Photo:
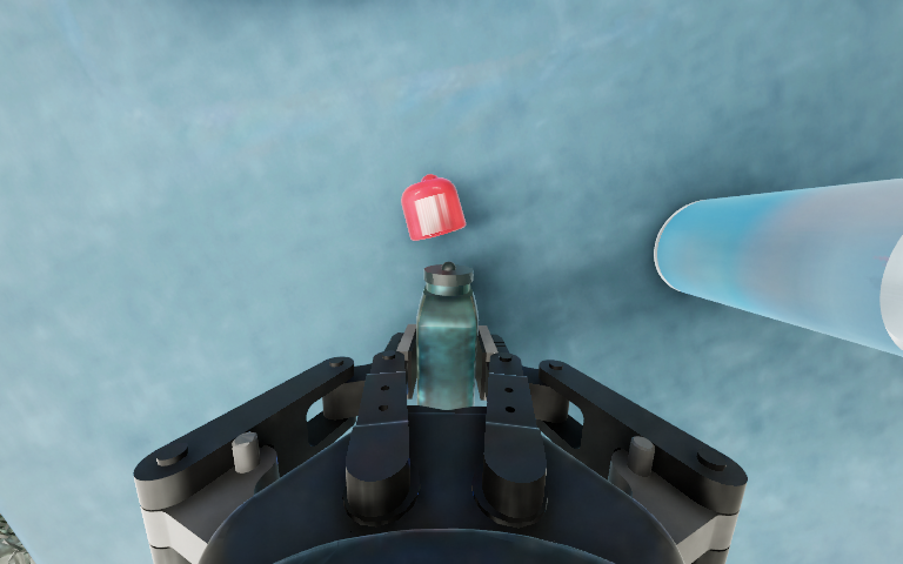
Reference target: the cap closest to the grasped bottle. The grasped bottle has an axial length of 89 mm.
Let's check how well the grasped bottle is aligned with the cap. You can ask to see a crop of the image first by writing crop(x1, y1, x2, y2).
crop(350, 200, 570, 420)
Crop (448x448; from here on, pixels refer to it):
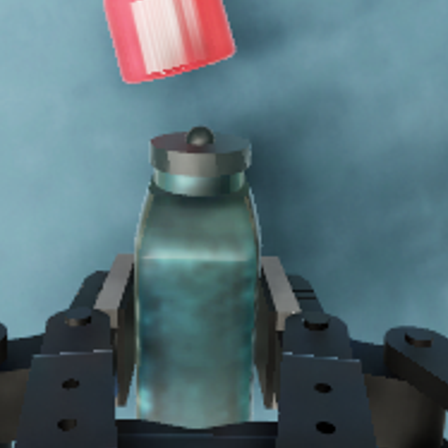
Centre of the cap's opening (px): [180, 68]
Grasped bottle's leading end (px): [200, 125]
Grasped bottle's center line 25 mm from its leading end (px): [198, 226]
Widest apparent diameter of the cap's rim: 99 px
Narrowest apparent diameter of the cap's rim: 7 px
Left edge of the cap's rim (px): [131, 81]
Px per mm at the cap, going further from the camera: 0.3
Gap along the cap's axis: 13.1 mm
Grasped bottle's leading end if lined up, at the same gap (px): [194, 119]
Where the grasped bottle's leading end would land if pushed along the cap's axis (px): [186, 70]

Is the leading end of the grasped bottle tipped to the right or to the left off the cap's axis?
Right

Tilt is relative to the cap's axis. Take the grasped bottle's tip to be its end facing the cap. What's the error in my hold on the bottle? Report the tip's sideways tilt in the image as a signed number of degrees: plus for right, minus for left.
16.0°
